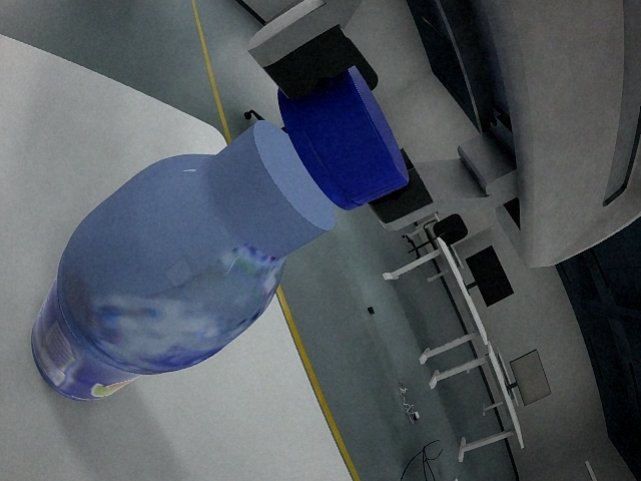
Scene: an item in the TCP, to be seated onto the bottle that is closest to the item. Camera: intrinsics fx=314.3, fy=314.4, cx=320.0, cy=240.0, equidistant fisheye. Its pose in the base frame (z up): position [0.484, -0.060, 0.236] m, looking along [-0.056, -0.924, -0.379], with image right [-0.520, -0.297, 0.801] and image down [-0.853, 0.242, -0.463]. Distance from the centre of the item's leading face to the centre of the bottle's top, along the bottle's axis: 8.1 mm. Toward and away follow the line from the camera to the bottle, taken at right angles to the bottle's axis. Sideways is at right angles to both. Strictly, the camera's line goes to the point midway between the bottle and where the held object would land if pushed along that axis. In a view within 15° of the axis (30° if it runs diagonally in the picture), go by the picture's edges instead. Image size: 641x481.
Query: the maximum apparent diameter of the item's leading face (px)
145 px

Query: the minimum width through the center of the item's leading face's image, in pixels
43 px

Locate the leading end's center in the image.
(320, 143)

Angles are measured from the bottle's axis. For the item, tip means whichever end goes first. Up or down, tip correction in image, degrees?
Down 7°

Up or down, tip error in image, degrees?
Up 7°

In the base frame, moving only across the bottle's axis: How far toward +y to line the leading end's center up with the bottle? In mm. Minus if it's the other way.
+5.3

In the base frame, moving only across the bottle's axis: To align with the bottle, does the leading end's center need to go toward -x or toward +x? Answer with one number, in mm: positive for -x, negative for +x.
+4.1

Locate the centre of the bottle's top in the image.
(298, 172)

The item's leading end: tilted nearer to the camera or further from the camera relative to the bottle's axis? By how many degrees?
Further, 4 degrees

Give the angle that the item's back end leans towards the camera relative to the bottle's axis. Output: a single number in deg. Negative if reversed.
+4

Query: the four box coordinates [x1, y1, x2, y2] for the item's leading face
[276, 81, 355, 210]

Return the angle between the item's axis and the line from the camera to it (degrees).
74 degrees

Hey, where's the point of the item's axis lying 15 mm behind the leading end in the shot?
(369, 119)

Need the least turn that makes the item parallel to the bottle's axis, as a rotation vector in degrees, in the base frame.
[2, 7, 0]

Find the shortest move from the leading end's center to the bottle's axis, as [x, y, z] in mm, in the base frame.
[-4.1, 5.3, 0.0]

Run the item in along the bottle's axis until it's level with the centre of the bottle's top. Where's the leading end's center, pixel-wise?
(297, 159)

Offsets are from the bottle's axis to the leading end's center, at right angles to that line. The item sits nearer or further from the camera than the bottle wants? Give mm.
Further, 6.0 mm.

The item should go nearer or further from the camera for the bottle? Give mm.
Nearer, 6.0 mm.

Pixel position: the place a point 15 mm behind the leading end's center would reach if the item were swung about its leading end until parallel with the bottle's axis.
(365, 113)
